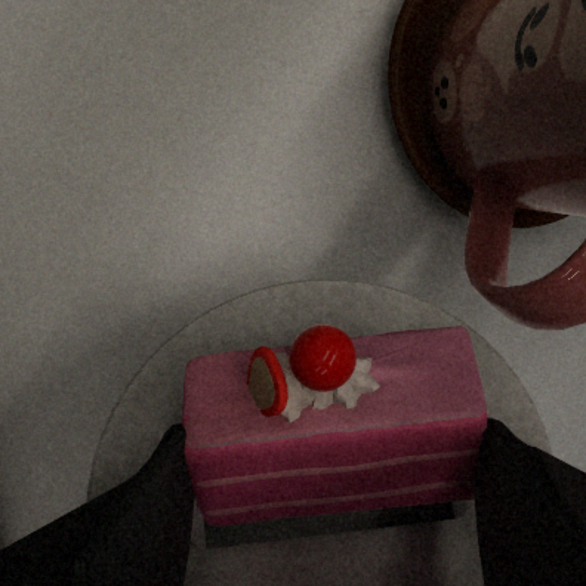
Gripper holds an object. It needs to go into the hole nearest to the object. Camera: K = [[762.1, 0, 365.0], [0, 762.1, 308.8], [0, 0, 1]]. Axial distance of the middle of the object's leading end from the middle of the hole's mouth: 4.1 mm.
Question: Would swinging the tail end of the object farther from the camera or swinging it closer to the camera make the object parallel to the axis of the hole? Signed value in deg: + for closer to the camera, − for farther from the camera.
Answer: 11
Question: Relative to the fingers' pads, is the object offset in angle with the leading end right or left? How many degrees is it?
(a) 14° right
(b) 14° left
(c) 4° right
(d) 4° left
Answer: c
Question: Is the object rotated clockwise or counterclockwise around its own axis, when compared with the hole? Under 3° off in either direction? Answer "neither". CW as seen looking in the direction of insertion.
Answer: neither
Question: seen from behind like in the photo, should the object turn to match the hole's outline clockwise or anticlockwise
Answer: anticlockwise
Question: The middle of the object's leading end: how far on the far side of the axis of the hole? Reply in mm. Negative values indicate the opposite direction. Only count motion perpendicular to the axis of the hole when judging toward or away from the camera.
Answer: 1
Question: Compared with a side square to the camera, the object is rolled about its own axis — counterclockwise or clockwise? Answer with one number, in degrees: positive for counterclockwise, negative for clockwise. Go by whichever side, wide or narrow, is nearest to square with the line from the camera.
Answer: -2
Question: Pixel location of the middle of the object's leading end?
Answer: x=337, y=464
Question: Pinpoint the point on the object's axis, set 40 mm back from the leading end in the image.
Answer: x=323, y=370
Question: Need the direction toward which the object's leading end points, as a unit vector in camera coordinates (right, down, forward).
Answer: [0.04, 0.65, 0.76]
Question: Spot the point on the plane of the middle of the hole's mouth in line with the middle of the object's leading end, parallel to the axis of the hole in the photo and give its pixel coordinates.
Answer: x=337, y=469
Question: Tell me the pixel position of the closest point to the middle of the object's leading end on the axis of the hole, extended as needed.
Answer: x=323, y=470
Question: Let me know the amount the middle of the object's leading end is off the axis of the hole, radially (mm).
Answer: 4 mm
